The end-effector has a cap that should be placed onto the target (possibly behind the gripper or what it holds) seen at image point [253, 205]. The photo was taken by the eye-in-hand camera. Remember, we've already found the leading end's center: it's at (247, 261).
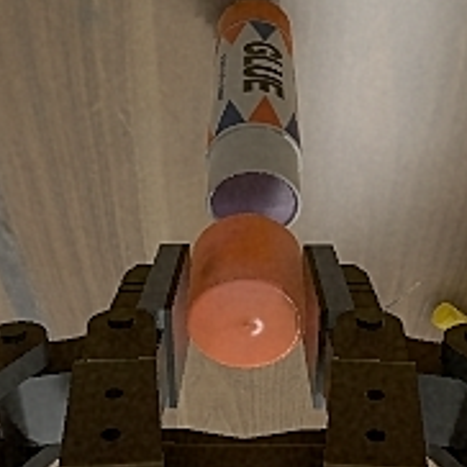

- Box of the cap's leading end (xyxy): [191, 213, 301, 304]
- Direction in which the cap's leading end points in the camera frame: [0.02, -0.55, 0.83]
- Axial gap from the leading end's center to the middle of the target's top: 16.5 mm
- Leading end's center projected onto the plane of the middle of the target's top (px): (247, 214)
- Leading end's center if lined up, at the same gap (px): (253, 252)
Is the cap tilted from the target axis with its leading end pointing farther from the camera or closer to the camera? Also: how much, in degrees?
13° farther
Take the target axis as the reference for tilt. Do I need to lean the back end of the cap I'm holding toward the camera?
No.
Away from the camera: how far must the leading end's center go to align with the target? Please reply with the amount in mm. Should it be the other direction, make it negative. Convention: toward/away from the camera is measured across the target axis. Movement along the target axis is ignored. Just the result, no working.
-3.1
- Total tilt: 13°
